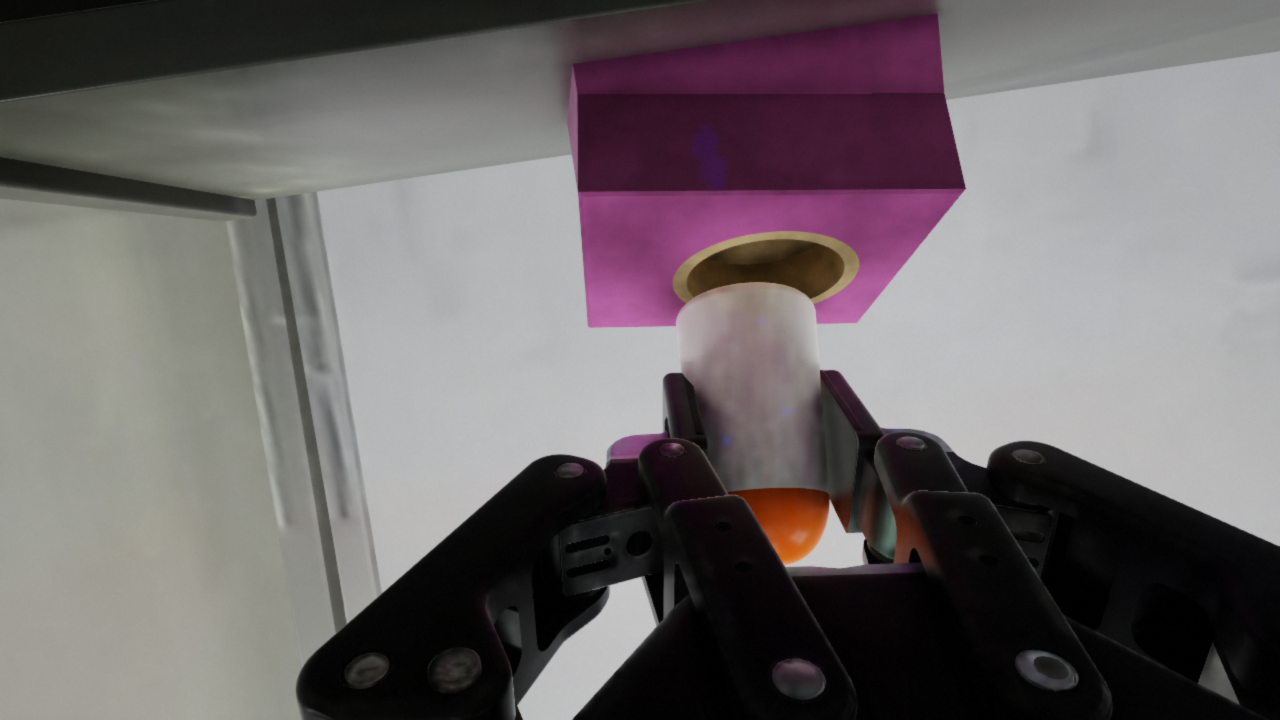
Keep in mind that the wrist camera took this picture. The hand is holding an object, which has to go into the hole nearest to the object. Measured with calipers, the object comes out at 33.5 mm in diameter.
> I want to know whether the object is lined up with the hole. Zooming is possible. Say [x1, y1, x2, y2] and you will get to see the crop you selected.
[560, 230, 1020, 690]
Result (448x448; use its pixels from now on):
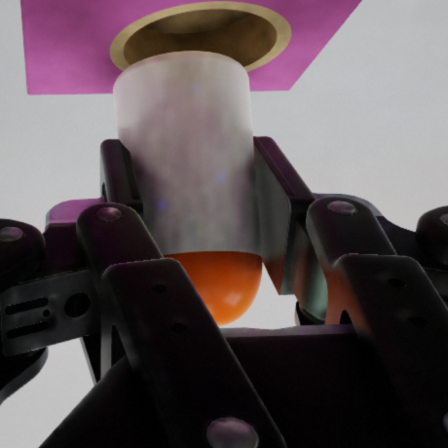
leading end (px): x=179, y=77
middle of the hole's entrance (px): x=198, y=47
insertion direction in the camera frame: [-0.03, -0.94, 0.35]
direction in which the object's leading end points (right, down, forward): [-0.03, -0.93, 0.36]
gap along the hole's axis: 4 mm
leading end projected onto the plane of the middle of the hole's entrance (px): x=177, y=63
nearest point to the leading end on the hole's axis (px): x=200, y=61
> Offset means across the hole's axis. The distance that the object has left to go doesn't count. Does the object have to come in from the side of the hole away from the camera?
Yes
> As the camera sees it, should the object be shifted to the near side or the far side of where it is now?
the near side
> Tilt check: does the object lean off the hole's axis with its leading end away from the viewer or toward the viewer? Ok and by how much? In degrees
1° away
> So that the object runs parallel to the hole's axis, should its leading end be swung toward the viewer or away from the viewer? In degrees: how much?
1° toward
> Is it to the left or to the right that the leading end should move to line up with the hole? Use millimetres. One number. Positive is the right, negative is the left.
6
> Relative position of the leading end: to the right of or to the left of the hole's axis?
left
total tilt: 1°
